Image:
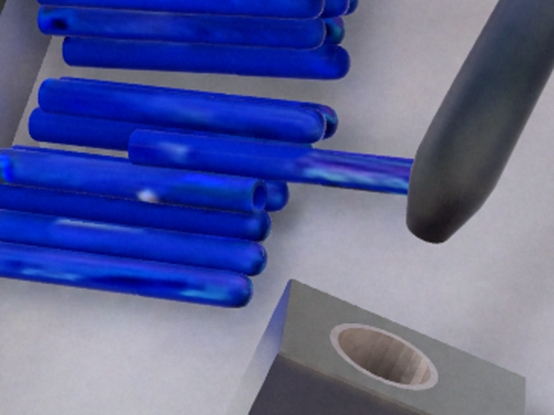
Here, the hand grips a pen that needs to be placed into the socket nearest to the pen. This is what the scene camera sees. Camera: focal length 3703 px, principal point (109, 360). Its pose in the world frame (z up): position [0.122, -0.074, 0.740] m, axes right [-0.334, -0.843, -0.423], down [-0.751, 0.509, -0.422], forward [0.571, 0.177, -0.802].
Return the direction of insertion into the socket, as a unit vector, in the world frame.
[-0.25, 0.81, -0.53]

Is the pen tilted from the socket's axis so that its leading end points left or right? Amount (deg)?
0°

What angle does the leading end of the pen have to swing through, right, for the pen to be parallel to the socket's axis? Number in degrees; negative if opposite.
0

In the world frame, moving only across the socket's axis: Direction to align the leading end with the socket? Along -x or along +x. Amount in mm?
1 mm +x

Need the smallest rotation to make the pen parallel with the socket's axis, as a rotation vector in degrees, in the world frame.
[1, 1, 1]

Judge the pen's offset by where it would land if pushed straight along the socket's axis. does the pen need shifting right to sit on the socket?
yes

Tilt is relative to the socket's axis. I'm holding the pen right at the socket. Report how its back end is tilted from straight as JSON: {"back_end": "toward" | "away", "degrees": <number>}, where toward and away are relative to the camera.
{"back_end": "toward", "degrees": 2}

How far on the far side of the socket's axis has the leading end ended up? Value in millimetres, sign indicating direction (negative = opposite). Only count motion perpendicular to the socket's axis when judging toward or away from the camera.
-5

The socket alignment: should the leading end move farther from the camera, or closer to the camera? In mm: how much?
5 mm farther

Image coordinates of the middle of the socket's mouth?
(384, 356)

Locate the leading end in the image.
(424, 234)

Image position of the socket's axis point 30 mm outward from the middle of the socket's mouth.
(466, 191)

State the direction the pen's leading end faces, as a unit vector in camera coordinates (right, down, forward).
[-0.38, 0.81, 0.45]

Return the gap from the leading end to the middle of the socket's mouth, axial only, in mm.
23

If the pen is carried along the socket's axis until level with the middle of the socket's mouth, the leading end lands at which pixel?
(363, 358)

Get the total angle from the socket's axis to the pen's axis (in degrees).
2
